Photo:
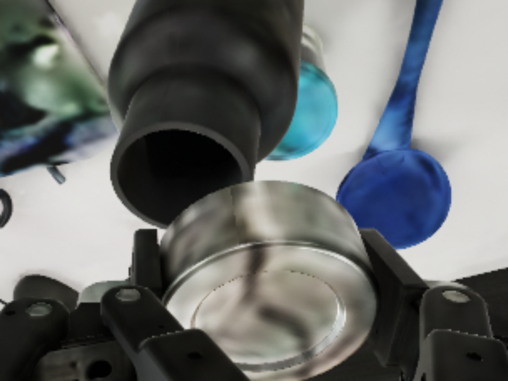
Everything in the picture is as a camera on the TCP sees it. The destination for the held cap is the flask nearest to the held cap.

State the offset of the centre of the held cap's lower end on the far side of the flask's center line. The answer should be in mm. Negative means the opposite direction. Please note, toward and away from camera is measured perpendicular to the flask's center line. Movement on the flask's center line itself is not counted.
-7.9

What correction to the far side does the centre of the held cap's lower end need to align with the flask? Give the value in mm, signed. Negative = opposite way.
7.9

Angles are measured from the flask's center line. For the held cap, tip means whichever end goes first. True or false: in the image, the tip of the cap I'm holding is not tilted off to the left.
False

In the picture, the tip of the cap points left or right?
left

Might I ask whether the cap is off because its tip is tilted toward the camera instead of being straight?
No

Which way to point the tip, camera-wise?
Toward the camera.
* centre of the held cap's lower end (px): (254, 263)
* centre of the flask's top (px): (179, 183)
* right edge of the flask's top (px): (252, 193)
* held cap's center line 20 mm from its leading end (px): (264, 316)
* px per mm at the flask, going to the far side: 2.3
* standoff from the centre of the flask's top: 36.6 mm
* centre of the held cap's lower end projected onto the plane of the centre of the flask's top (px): (264, 176)
